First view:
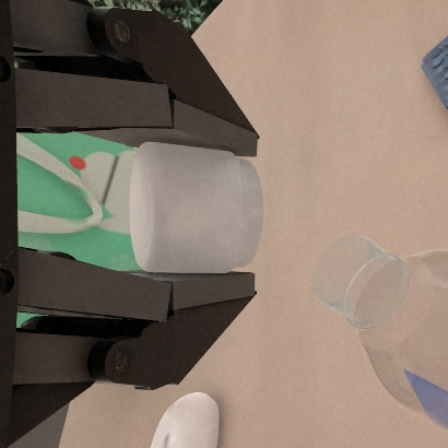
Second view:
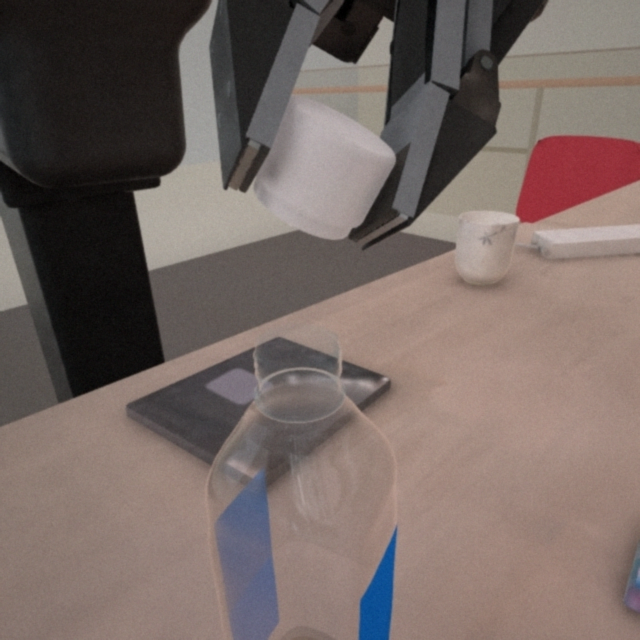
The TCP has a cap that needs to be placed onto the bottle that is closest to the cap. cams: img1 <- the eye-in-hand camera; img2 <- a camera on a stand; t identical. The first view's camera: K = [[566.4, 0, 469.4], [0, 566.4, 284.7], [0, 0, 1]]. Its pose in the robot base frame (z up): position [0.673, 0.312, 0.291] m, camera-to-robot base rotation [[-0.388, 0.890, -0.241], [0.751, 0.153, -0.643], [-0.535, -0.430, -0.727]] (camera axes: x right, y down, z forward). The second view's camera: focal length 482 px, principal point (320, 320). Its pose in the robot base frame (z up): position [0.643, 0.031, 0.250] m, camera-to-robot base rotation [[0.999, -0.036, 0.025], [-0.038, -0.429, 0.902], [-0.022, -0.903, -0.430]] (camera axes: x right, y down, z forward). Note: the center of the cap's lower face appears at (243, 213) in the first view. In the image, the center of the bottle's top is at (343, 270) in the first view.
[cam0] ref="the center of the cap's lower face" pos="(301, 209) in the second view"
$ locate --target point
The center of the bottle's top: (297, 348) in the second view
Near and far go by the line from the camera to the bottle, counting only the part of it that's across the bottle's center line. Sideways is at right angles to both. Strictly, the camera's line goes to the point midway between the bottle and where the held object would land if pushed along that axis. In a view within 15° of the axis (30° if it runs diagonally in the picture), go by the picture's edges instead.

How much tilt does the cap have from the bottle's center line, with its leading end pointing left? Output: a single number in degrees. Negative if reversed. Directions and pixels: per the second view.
+27.5
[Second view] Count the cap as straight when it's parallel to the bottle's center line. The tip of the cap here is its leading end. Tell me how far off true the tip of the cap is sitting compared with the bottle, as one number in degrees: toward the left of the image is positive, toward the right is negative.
27.5°
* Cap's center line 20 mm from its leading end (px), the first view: (161, 208)
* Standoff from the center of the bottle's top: 40.9 mm
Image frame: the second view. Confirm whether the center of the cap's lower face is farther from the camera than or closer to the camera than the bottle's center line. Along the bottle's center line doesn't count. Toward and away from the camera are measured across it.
Farther
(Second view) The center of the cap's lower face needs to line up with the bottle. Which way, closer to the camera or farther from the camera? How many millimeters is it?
Closer, 4.6 mm
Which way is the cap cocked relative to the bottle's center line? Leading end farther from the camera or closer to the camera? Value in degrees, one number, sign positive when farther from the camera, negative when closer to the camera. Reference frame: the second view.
+10.2
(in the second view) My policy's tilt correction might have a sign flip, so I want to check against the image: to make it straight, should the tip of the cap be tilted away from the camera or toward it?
The tip should be tilted toward the camera.
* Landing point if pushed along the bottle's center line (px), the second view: (306, 340)
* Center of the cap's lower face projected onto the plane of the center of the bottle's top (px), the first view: (348, 279)
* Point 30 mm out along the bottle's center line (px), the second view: (293, 252)
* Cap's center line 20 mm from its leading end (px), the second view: (335, 141)
